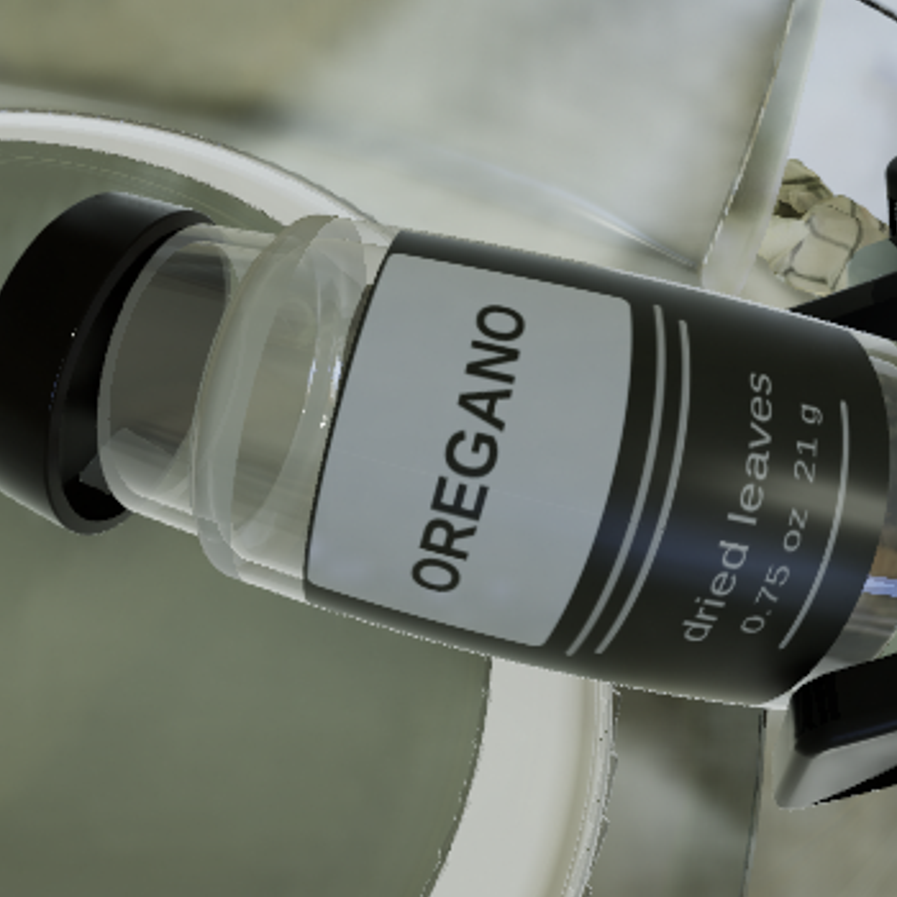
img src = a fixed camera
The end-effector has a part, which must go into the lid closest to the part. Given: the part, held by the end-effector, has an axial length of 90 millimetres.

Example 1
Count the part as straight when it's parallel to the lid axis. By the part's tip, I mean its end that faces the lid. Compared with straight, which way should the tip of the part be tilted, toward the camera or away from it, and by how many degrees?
Toward the camera, 5°

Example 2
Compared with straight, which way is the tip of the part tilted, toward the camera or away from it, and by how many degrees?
Away from the camera, 5°

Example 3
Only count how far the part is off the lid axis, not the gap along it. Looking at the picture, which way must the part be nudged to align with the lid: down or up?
Down

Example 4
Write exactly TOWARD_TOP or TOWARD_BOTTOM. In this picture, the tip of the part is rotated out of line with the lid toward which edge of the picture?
TOWARD_BOTTOM

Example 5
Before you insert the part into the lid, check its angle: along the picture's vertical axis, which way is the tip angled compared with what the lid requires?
Down
